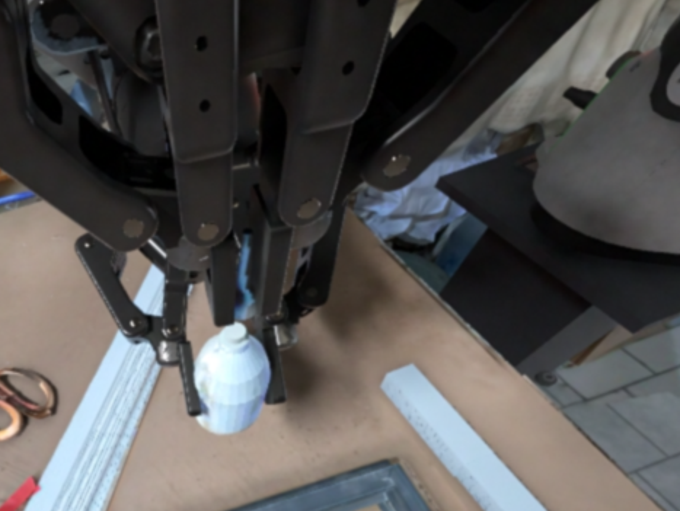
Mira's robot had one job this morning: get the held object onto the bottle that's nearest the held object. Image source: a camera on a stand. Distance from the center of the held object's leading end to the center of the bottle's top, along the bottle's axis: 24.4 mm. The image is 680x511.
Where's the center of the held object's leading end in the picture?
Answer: (241, 305)
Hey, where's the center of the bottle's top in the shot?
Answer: (235, 330)
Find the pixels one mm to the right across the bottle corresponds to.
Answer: 2.4
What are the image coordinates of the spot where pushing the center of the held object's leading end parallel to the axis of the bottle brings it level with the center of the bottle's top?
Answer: (236, 345)
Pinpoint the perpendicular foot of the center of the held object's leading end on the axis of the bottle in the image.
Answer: (239, 289)
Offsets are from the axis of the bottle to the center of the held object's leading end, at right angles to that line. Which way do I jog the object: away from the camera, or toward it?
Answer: away
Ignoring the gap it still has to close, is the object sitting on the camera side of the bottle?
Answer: Yes
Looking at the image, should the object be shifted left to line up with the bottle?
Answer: Yes
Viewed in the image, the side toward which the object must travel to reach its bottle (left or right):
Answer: Left
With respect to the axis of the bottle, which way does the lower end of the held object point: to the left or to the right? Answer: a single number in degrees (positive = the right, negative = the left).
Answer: 1
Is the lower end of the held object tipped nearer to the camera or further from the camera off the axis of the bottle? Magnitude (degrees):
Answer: nearer, 1°
